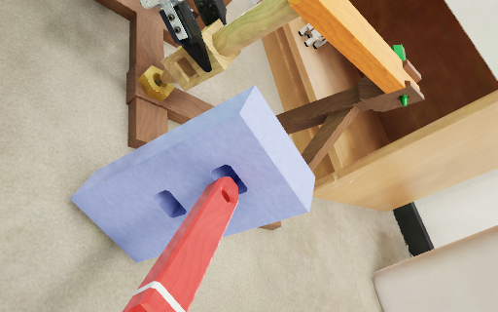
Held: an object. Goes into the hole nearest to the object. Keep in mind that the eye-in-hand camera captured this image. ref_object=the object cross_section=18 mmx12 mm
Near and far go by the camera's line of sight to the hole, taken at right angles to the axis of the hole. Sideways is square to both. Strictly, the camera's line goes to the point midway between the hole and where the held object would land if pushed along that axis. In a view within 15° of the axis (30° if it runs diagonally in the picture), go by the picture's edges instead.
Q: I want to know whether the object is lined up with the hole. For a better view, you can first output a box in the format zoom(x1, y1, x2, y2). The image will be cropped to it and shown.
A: zoom(160, 120, 300, 260)
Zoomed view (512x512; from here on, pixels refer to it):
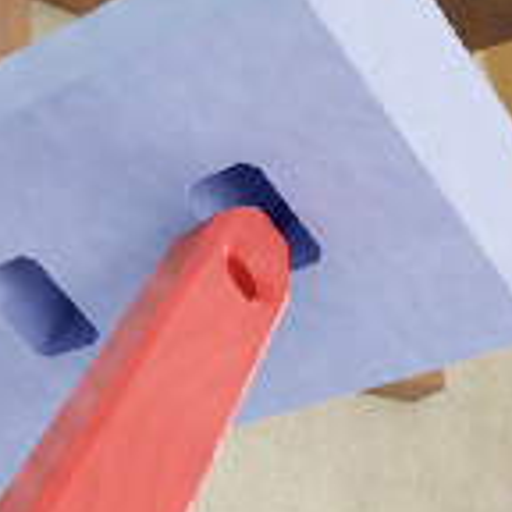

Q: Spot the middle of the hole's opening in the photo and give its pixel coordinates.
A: [252, 224]

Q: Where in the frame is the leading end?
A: [248, 240]

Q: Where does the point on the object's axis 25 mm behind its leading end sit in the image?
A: [205, 316]

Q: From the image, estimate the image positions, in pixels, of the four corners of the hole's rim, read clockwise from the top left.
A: [175, 189], [252, 157], [328, 258], [252, 285]

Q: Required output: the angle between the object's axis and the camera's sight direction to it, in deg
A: 31

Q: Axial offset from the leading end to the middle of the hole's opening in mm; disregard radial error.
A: 1.7 mm

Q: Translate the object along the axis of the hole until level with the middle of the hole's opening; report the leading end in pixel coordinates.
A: [251, 233]

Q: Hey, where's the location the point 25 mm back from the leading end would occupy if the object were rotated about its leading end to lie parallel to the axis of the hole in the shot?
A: [198, 346]

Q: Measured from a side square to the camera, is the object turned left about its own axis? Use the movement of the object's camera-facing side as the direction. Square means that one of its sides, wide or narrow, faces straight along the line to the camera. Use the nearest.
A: No

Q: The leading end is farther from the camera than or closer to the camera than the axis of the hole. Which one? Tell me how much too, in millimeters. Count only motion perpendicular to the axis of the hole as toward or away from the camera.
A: 2.0 mm farther

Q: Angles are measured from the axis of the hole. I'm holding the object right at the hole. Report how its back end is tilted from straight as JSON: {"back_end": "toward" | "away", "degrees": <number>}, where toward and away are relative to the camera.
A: {"back_end": "toward", "degrees": 13}

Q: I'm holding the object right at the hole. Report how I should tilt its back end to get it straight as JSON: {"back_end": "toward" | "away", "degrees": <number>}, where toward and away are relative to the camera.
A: {"back_end": "away", "degrees": 13}

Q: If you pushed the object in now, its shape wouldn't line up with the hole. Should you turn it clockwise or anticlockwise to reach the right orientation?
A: Turn it clockwise.

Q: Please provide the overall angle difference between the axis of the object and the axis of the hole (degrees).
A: 14
